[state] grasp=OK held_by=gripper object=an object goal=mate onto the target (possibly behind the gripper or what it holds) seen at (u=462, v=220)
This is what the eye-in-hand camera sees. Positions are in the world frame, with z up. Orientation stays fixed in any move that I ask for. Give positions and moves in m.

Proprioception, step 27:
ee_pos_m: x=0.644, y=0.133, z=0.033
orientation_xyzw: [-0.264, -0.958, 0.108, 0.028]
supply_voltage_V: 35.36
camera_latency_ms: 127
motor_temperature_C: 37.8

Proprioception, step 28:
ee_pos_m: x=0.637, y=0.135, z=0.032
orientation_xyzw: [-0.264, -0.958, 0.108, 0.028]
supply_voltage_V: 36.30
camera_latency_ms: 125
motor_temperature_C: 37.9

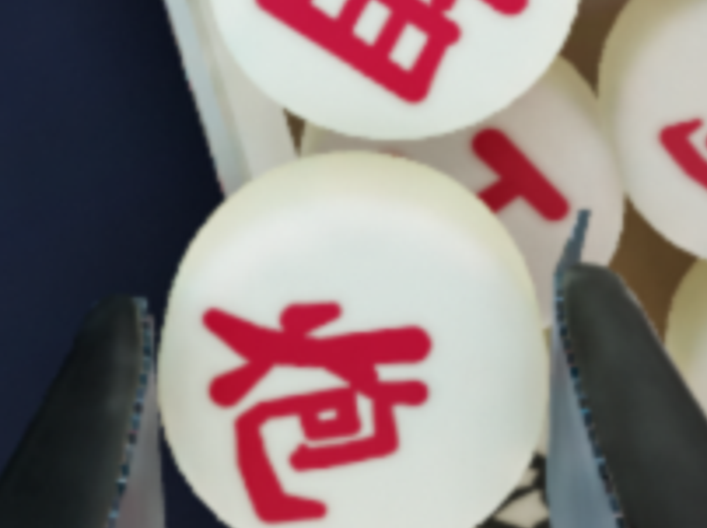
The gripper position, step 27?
x=0.644, y=0.133, z=0.033

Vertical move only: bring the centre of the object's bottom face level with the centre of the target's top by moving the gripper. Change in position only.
x=0.000, y=0.000, z=-0.010

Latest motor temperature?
37.9 C

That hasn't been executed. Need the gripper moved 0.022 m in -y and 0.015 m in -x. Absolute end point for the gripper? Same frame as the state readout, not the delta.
x=0.622, y=0.113, z=0.032
